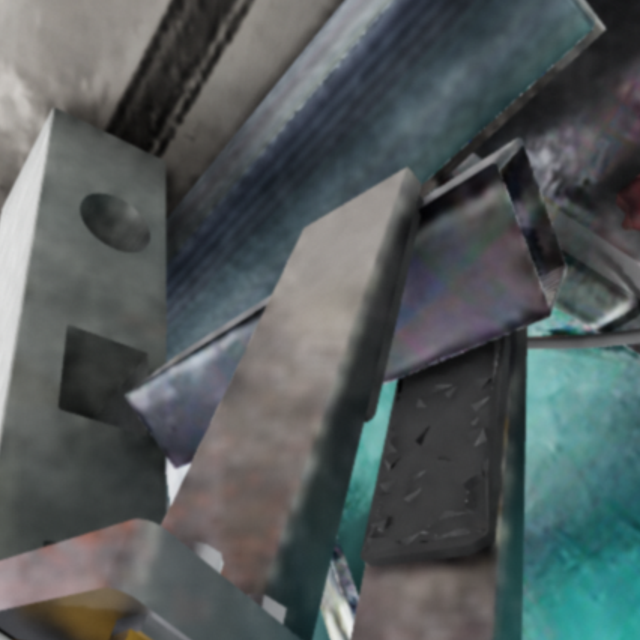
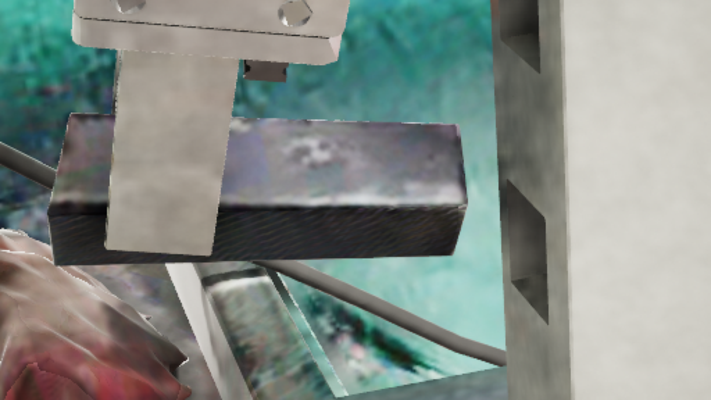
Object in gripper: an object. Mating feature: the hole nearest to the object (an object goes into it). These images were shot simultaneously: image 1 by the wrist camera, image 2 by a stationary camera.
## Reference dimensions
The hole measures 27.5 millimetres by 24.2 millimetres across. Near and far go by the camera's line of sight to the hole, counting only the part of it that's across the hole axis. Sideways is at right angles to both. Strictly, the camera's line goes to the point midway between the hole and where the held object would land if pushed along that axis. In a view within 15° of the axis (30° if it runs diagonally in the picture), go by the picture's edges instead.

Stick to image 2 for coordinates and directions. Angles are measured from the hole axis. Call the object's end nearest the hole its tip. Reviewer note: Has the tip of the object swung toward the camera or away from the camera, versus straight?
The tip has swung 8° toward the camera.

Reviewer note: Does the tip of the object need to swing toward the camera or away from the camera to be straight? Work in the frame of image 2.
The tip needs to swing 8° away from the camera.

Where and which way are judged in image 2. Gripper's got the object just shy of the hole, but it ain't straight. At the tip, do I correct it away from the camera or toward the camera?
Away

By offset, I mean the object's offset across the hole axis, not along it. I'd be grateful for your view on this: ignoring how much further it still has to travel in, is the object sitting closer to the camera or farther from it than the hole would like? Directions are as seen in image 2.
farther

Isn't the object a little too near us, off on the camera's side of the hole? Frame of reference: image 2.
No

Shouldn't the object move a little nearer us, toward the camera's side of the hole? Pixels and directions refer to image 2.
Yes

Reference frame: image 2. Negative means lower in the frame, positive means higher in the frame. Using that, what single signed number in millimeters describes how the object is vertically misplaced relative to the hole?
+16.9 mm

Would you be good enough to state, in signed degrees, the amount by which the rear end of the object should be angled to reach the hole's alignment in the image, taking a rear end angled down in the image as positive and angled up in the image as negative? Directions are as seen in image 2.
+11°
